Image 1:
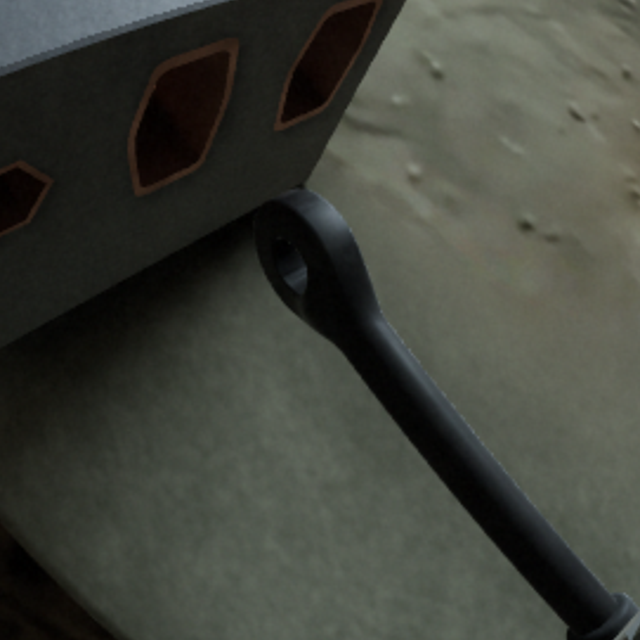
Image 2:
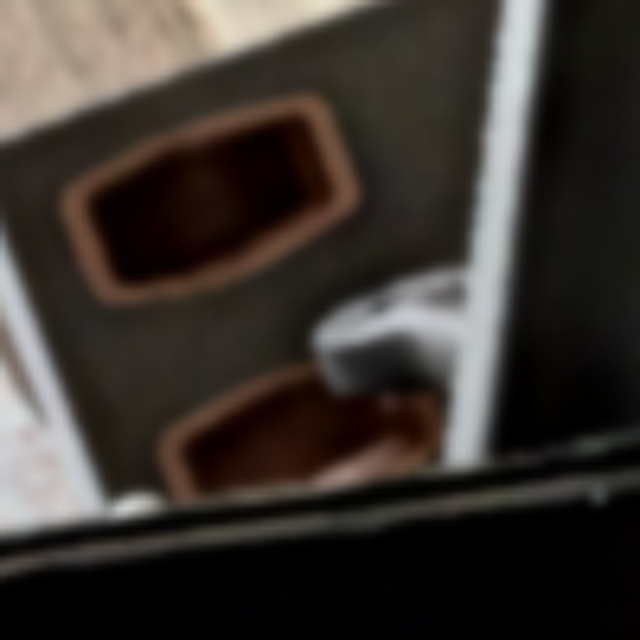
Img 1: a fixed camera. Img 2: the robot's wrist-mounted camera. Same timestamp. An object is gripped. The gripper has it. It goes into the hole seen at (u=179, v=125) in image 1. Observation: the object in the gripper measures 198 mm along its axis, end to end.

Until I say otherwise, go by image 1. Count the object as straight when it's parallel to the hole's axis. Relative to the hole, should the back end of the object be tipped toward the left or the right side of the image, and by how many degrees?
Toward the right side, 3.4 degrees
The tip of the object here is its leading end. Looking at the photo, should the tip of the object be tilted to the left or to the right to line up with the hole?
To the left.
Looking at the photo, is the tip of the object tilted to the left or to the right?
To the right.
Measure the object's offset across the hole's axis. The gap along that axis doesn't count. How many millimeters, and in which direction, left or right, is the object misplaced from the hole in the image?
3.6 mm, right
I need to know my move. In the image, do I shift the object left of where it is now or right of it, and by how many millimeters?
Left of it, 3.6 mm
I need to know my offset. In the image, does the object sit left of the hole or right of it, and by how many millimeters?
Right of it, 3.6 mm
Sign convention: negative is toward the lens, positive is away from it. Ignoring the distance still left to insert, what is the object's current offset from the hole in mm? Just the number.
12.9
